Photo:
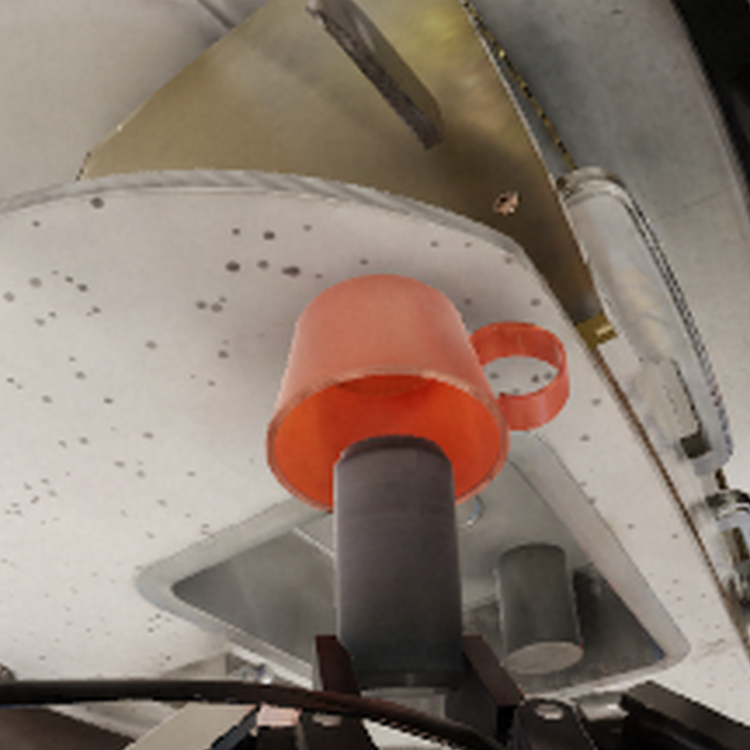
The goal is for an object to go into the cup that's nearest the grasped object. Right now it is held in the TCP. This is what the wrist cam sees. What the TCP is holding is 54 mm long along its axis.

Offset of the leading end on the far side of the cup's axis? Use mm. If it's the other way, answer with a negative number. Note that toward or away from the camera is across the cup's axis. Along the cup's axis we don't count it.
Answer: -4.2
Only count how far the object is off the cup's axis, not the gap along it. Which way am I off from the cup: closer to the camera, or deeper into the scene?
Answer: Closer to the camera.
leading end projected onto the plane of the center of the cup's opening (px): [391, 443]
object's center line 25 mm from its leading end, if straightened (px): [398, 548]
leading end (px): [392, 455]
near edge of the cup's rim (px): [382, 375]
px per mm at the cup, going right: 4.2
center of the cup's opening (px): [388, 454]
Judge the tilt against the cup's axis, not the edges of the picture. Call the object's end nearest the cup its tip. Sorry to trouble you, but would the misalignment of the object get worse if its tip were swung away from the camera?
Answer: No
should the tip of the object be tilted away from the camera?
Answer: yes
